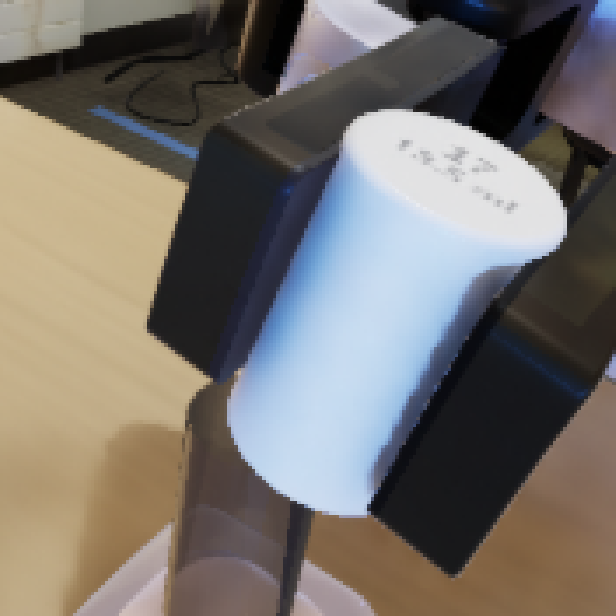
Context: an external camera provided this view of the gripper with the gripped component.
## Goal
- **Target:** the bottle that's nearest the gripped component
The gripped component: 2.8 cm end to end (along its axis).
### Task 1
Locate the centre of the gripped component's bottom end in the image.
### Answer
[323, 432]

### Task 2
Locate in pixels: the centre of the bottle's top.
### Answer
[260, 419]

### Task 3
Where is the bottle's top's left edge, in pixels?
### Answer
[187, 403]

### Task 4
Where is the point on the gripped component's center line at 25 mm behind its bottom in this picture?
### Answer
[445, 197]

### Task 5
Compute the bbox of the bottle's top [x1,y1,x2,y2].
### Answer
[186, 373, 332, 471]

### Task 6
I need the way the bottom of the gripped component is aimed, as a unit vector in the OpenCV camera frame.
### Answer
[-0.31, 0.78, 0.54]

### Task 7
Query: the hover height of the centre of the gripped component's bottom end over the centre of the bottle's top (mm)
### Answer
2.0 mm

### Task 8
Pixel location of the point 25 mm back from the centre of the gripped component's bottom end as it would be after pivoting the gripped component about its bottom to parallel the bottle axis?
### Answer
[381, 169]

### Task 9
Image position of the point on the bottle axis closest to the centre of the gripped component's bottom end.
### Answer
[263, 401]

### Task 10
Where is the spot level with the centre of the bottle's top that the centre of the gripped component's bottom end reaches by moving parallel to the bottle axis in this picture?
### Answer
[319, 450]

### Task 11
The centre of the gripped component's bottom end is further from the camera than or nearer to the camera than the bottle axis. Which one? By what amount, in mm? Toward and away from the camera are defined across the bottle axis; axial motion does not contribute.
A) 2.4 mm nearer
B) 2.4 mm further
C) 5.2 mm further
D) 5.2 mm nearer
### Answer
A

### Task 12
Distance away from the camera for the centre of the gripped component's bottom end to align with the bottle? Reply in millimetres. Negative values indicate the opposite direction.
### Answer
+2.4

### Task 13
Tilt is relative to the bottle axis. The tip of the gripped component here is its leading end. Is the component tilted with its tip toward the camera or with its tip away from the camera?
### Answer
It's tilted 4° with its tip away from the camera.

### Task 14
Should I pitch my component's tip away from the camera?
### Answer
No.

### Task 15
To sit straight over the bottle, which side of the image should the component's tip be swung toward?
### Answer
Right

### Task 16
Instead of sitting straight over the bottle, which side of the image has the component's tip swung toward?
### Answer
Left

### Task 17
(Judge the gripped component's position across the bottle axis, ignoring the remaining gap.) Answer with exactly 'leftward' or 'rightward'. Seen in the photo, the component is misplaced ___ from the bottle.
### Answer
rightward

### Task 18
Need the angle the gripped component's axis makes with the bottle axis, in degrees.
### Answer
12°
